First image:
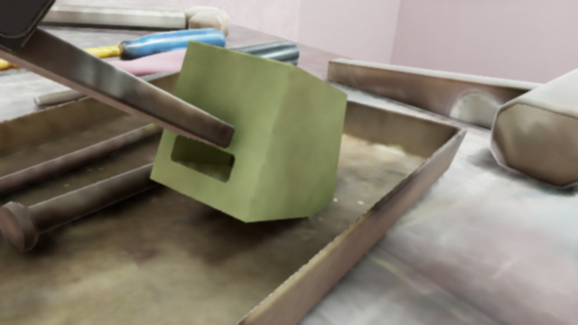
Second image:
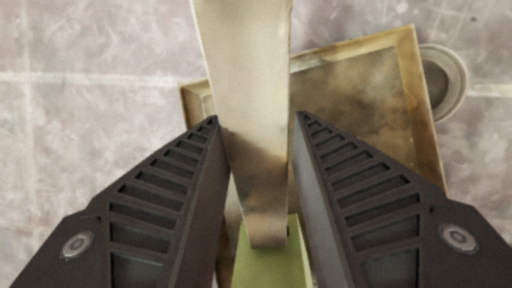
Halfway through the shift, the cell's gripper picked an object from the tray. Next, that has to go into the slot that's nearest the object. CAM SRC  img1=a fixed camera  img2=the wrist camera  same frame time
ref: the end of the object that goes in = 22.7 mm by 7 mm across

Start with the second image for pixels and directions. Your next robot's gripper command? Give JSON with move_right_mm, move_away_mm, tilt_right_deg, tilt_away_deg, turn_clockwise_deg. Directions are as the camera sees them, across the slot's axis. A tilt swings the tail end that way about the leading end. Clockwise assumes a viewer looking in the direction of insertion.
{"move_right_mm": 3.3, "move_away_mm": 7.8, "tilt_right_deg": -7, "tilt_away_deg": 12, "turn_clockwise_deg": 3}
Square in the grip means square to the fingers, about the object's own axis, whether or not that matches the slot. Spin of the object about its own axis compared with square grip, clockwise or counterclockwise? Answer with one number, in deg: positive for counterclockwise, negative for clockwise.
1
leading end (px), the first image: (207, 132)
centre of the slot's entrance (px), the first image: (201, 157)
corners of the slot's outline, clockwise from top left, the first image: (177, 133), (236, 155), (227, 184), (169, 159)
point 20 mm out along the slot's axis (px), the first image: (155, 152)
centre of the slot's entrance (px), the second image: (270, 232)
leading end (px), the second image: (268, 242)
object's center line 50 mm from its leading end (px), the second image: (262, 189)
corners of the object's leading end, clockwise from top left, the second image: (250, 238), (285, 236), (286, 247), (250, 249)
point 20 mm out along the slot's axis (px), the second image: (262, 211)
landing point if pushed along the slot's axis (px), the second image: (268, 244)
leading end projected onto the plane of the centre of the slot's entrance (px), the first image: (211, 132)
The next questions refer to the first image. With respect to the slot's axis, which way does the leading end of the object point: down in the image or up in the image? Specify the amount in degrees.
down, 11°
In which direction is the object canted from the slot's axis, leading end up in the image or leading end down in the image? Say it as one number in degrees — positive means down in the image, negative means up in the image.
11
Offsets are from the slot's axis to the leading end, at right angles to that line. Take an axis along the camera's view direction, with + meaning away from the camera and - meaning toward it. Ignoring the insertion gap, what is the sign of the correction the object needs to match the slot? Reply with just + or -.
+
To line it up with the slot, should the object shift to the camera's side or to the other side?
the other side
